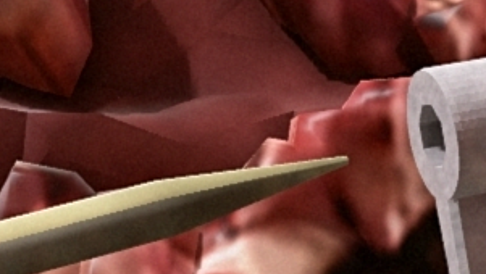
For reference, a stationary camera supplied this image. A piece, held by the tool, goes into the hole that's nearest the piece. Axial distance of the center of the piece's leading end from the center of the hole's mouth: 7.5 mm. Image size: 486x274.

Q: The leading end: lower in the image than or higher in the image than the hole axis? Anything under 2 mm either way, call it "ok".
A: ok

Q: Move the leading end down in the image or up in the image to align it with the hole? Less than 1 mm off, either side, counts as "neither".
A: neither

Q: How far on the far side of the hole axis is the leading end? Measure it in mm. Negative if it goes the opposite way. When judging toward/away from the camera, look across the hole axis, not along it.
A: 2

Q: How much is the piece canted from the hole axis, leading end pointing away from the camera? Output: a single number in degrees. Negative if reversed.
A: -1

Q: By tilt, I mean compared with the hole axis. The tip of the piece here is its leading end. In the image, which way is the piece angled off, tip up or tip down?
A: Tip up

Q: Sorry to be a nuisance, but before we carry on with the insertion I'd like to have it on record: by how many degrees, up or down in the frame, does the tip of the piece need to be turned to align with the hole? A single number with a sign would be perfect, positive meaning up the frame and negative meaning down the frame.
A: -4°
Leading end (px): [347, 160]
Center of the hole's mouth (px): [432, 136]
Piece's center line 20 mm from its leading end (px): [117, 221]
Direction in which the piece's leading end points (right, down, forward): [0.88, -0.29, 0.38]
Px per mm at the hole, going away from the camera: 4.0
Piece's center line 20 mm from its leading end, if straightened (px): [113, 203]
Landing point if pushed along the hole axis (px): [427, 145]
